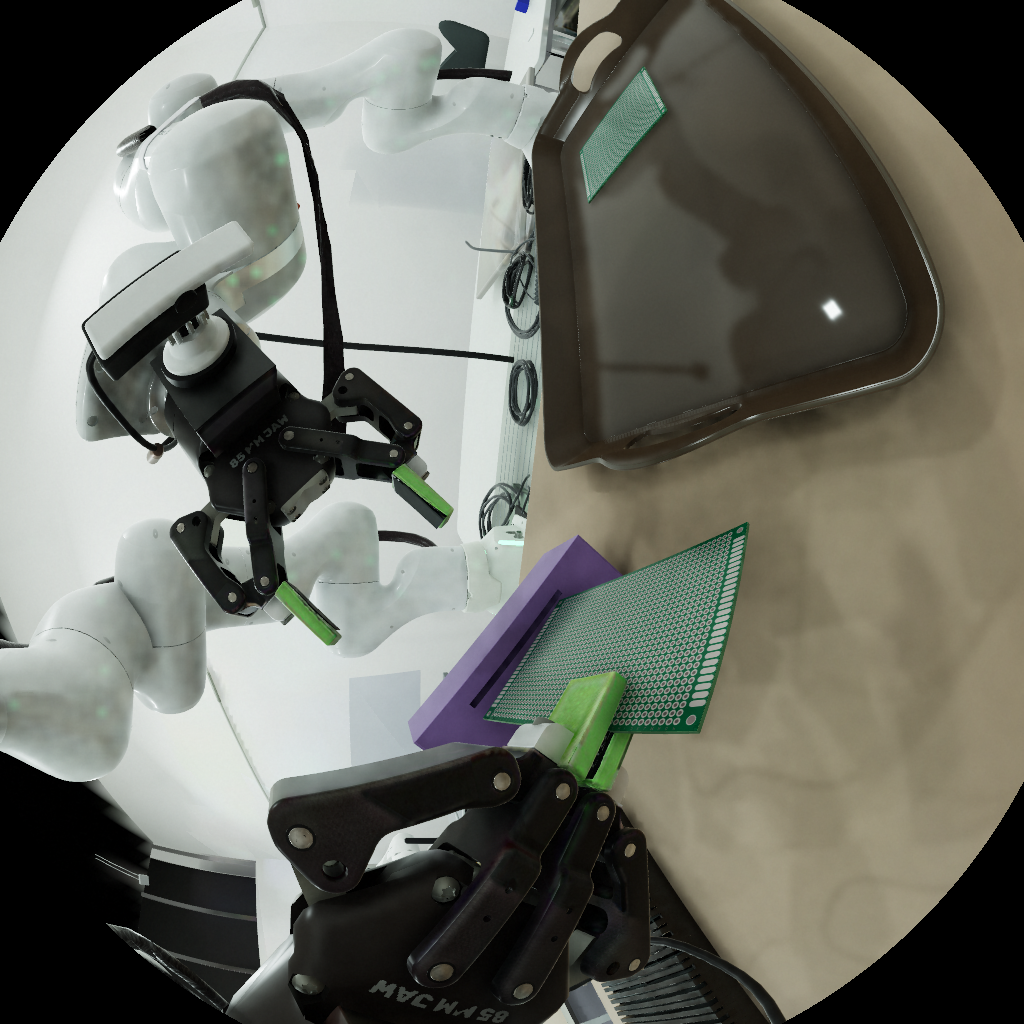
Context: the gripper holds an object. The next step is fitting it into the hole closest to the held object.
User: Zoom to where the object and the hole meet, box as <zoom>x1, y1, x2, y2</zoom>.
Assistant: <zoom>430, 520, 810, 900</zoom>
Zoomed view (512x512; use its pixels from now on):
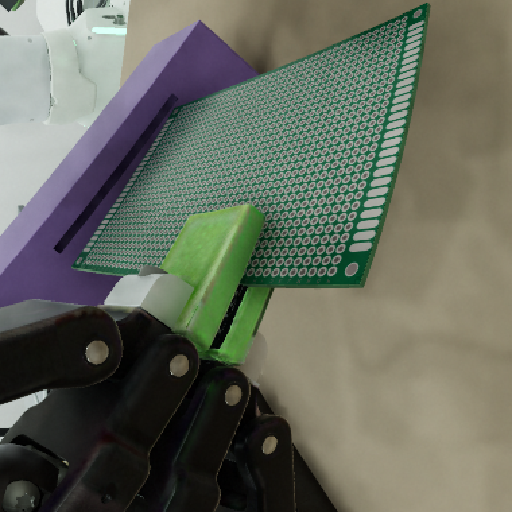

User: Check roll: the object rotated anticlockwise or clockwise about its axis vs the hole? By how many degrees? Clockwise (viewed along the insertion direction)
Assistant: 0 deg

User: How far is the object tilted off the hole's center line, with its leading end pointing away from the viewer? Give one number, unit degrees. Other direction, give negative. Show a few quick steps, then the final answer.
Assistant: Leading end at [128, 183]
50 mm back along its center line: [211, 168]
If it were straight, that would be at [184, 188]
The difference has a component of 27.5 px away from the viewer
At about 2.94 px/mm, that's 27.5 / 2.94 = 9.4 mm
Its tail end leans asin(9.4 / 50) = 11° that way, so its leading end points toward the viewer
So: -11

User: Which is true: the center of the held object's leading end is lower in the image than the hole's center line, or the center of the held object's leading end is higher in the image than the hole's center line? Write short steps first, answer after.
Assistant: Leading end at [128, 183], hole at [118, 171]
Gap along the axis ≈ 11.5 mm
Pushed straight in, it lands at [119, 182]
Its miss has a component of 11.0 px toward the bottom of the picture
Scale that way ≈ 2.43 px/mm
Offset = 11.0 / 2.43 = 4.5 mm
So: lower

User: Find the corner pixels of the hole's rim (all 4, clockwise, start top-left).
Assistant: [172, 93], [178, 98], [60, 254], [52, 248]

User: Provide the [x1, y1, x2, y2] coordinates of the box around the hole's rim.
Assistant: [52, 93, 178, 254]

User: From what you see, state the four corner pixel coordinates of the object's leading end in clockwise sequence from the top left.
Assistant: [174, 107], [177, 110], [74, 269], [70, 267]

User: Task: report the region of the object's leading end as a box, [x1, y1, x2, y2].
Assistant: [70, 107, 177, 269]

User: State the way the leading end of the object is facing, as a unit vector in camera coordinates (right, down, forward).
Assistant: [-0.48, 0.39, 0.79]

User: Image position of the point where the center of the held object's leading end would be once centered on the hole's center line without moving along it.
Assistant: [128, 172]
